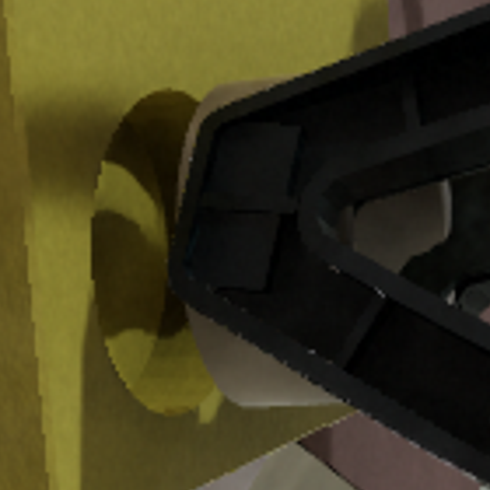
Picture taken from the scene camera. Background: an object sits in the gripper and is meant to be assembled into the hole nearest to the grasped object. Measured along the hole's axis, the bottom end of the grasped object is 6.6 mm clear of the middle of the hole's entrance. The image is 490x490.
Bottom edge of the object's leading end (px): [252, 407]
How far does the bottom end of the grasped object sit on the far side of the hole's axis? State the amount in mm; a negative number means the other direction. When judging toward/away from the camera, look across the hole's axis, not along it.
-1
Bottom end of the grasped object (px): [242, 245]
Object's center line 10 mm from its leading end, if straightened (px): [361, 242]
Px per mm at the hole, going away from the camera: 6.0
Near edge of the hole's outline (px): [90, 255]
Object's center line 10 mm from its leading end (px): [364, 235]
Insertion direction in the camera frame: [-0.82, -0.03, 0.57]
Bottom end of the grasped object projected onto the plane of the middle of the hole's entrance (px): [169, 247]
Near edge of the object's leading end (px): [176, 245]
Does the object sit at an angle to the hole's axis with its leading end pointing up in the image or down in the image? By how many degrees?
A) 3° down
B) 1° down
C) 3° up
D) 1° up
A
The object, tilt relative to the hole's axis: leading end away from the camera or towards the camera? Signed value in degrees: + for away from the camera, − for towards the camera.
-5
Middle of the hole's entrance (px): [174, 252]
